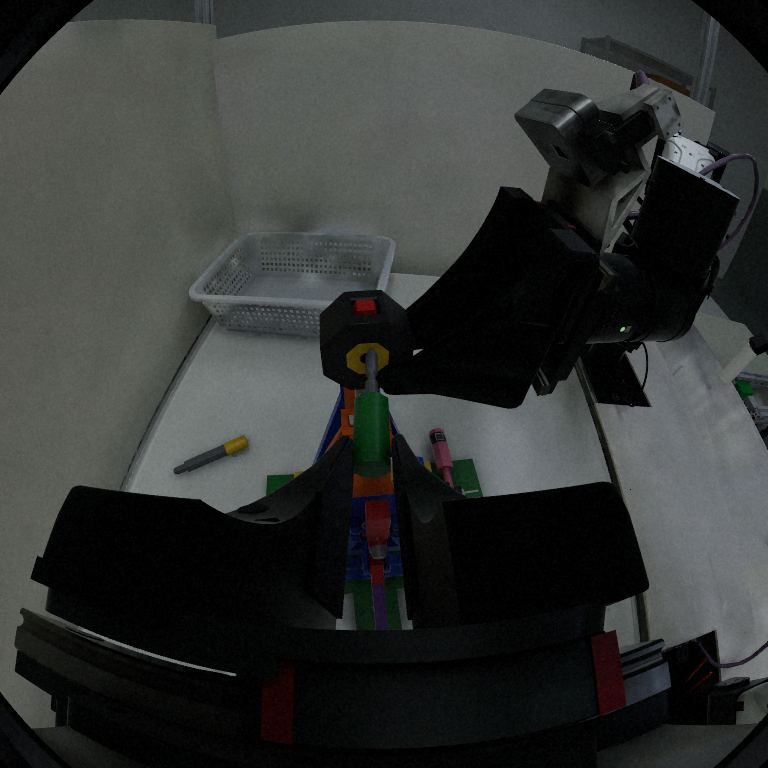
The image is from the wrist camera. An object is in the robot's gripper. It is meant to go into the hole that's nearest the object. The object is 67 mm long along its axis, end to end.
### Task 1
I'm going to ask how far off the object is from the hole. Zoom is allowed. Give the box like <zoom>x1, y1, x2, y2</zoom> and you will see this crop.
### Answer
<zoom>330, 290, 430, 390</zoom>
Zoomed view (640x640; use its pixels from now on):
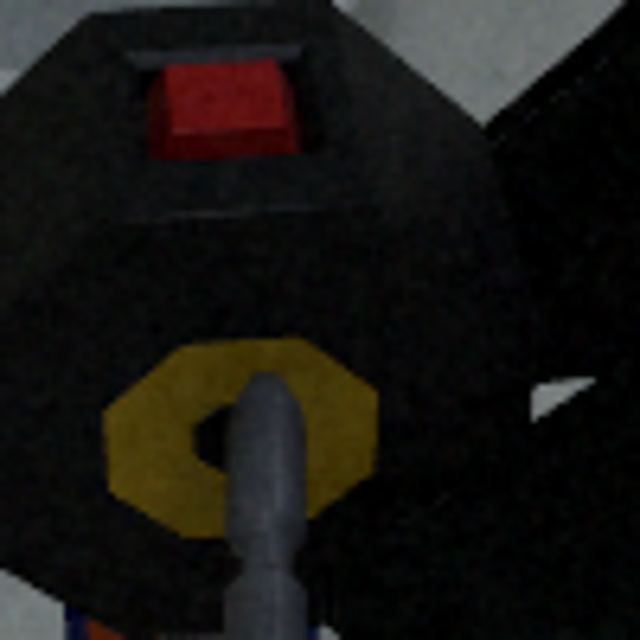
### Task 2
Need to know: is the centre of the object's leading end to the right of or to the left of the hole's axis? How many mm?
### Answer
2.7 mm right
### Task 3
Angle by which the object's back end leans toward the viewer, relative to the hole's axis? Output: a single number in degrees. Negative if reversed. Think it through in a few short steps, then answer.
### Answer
If it were straight, the object would be seen about 44° from end-on
It's seen about 44° from end-on
Its back end leans 44 - 44 = 0°
Final answer: 0
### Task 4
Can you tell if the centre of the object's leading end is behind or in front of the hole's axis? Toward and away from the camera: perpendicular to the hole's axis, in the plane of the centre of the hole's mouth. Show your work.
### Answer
Leading end at (266, 382), hole at (241, 440)
Gap along the axis ≈ 0.8 mm
Pushed straight in, it lands at (264, 375)
Its miss has a component of 60.2 px toward the viewer
Scale that way ≈ 8.92 px/mm
Offset = 60.2 / 8.92 = 6.7 mm
Final answer: In front
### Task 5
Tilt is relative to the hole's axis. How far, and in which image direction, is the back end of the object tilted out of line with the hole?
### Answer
7° to the left
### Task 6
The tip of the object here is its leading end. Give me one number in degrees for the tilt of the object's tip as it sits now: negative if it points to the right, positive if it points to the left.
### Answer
-7°
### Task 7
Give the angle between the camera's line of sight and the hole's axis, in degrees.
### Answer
45
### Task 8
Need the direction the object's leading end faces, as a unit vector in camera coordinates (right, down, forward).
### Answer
[-0.02, -0.76, 0.65]
